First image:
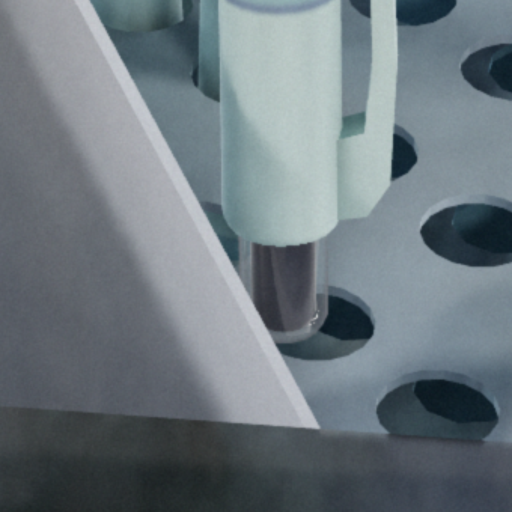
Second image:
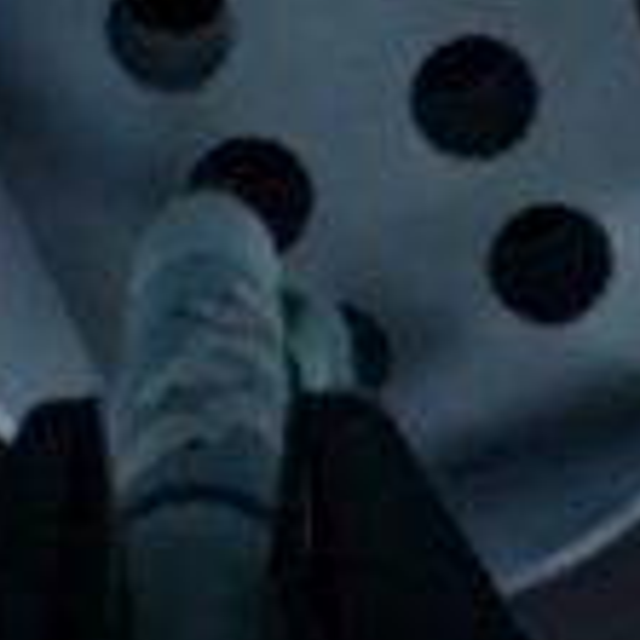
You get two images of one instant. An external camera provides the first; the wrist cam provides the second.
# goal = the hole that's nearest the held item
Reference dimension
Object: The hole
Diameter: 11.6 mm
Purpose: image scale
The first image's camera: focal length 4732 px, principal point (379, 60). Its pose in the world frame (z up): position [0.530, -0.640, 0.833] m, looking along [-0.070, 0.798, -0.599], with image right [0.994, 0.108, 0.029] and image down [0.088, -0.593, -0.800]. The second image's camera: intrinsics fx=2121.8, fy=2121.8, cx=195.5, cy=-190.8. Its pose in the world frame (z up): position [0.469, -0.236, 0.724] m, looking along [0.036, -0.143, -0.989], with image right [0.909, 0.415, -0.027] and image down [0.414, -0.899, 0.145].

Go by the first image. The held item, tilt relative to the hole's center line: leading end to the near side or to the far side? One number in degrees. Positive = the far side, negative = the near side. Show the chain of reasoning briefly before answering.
If it were straight, the held item would be seen about 50° from end-on
It's seen about 58° from end-on
Its tail end leans 58 - 50 = 8° to the far side, so its leading end points to the near side
Final answer: -8
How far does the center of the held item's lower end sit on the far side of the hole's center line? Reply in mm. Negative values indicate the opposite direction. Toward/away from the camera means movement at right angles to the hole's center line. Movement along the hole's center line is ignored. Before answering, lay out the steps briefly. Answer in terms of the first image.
The first image: leading end at (284, 326), hole at (314, 322)
The second image: leading end at (207, 230), hole at (250, 198)
Let g be the gap along the axis, d the offset away from the first image's camera, and s the offset to the right in the first image
s ≈ -2.9 mm
In the first image it looks -0.4 mm out along the axis: 0.77 g + 0.64 d = -0.4
In the second image it looks 2.8 mm out along the axis: 0.32 g - 0.9 d + 0.3 s = 2.8
Solving: g = 2.2 mm, d = -3.3 mm
Final answer: -3.3
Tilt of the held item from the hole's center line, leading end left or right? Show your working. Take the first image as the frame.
Leading end at (284, 326)
30 mm back along its center line: (279, 50)
If it were straight, that would be at (289, 75)
The difference has a component of 10.7 px left
At about 10.86 px/mm, that's 10.7 / 10.86 = 1.0 mm
Its tail end leans asin(1.0 / 30) = 2° that way, so its leading end points right
Final answer: Right
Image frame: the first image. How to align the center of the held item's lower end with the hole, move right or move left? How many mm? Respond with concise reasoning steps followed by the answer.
Leading end at (284, 326), hole at (314, 322)
Gap along the axis ≈ 2.2 mm
Pushed straight in, it lands at (283, 344)
Its miss has a component of 30.1 px left
Scale that way ≈ 10.41 px/mm
Offset = 30.1 / 10.41 = 2.9 mm
Final answer: 2.9 mm right
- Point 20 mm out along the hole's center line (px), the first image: (318, 159)
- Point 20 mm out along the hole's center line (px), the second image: (249, 279)
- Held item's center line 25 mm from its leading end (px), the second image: (205, 294)
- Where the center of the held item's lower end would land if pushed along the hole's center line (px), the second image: (208, 222)
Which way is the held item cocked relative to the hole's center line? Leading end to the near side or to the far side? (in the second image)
Far side
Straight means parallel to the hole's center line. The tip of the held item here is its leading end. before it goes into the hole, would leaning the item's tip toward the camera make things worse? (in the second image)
no
